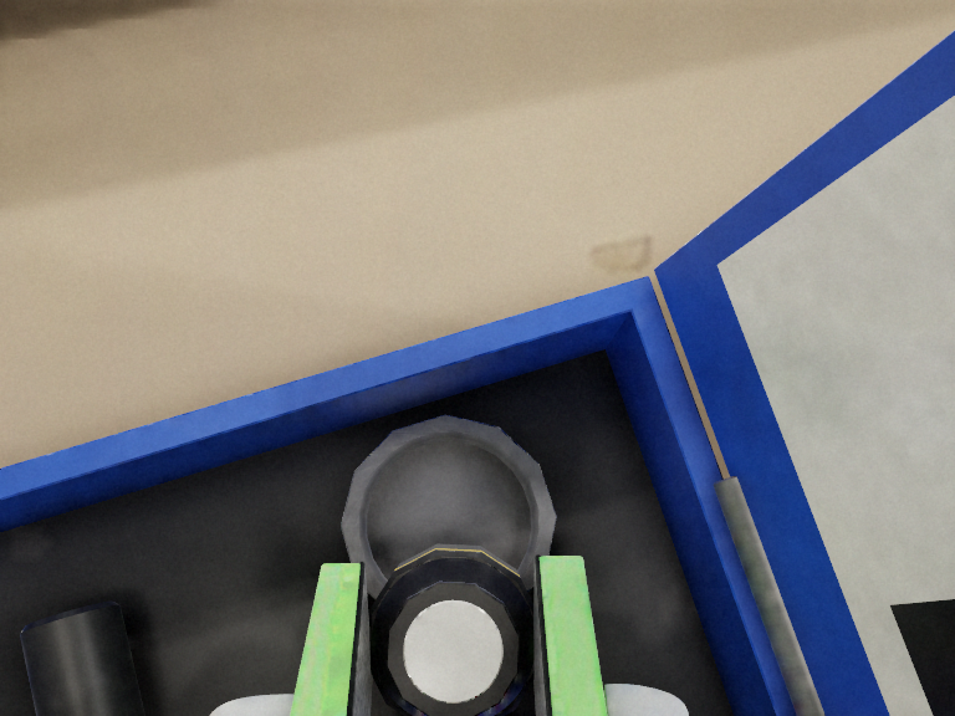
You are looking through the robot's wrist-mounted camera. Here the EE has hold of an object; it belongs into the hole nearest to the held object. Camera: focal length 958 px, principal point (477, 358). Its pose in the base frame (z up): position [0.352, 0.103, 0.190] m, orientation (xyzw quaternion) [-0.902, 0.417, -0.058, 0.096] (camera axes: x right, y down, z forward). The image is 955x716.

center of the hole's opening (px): (449, 521)
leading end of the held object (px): (454, 625)
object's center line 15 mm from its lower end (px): (453, 640)
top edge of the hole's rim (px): (449, 434)
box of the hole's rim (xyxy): [362, 435, 534, 610]
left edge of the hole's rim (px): (361, 521)
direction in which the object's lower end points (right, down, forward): [-0.01, 0.12, 0.99]
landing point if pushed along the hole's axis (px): (454, 624)
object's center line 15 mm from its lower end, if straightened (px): (455, 630)

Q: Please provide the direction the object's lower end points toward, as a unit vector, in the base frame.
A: [0.09, 0.06, -0.99]

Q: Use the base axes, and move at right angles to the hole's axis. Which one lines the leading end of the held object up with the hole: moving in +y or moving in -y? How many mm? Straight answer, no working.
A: 12.6 mm +y

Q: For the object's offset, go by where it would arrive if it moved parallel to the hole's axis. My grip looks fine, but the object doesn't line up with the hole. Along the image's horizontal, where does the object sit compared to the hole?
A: To the right of it.

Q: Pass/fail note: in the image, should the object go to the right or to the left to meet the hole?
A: To the left

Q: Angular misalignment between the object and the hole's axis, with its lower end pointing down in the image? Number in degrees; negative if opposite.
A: -6

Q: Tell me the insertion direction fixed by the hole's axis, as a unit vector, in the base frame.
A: [0.00, 0.00, -1.00]

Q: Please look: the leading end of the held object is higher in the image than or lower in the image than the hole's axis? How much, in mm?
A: 18.1 mm lower

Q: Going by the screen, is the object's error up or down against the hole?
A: The error is down on the screen.
